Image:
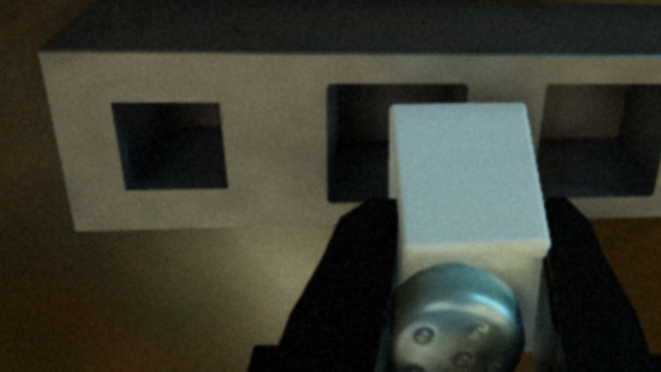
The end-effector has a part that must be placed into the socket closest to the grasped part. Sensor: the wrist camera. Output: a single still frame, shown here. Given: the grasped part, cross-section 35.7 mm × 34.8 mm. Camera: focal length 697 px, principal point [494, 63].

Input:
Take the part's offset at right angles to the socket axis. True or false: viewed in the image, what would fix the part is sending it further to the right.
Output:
False
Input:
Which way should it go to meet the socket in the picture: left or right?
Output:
Left
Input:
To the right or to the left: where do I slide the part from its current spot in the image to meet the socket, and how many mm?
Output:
To the left, 15.2 mm
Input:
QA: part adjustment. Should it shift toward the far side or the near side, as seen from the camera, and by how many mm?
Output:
Near side, 5.6 mm
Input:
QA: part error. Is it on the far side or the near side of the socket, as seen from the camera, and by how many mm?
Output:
Far side, 5.6 mm
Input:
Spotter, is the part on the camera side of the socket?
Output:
No
